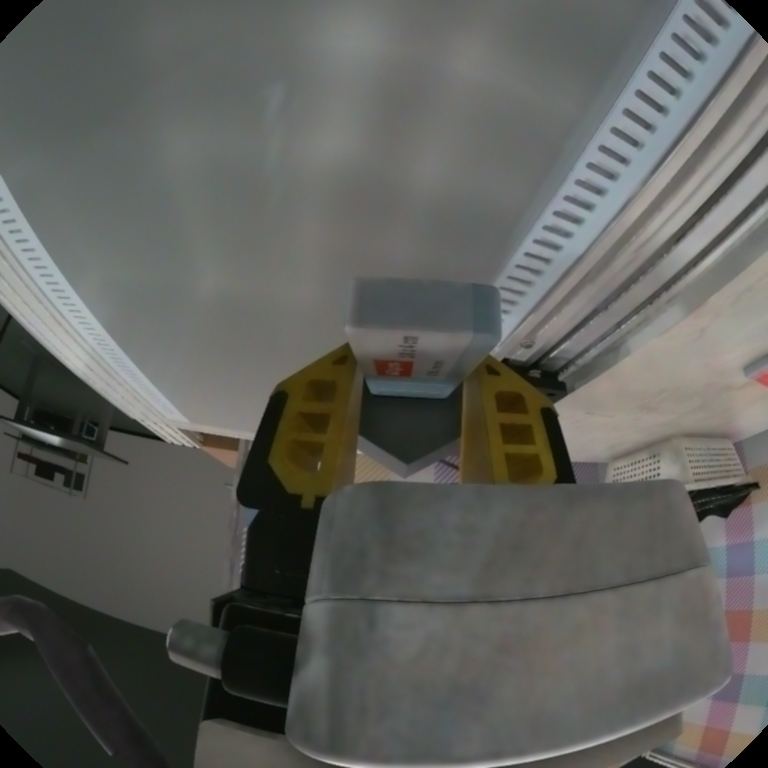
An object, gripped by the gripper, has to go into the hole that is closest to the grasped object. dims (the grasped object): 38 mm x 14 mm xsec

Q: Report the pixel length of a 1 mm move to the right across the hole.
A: 2.0

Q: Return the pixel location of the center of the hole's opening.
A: (409,384)

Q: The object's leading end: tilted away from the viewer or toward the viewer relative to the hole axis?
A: Away

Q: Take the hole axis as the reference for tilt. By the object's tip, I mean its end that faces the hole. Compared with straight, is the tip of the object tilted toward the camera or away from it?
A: The tip is tilted 14.0° away from the camera.

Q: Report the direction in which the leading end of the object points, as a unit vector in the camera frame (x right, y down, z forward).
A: [0.03, 0.18, 0.98]

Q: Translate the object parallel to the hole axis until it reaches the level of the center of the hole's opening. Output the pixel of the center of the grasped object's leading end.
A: (409,384)

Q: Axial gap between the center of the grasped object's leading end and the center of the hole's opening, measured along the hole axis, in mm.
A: 1.5 mm

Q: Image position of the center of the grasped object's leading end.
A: (409,382)

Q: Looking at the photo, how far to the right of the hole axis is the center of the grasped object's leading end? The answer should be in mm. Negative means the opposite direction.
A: -0.3
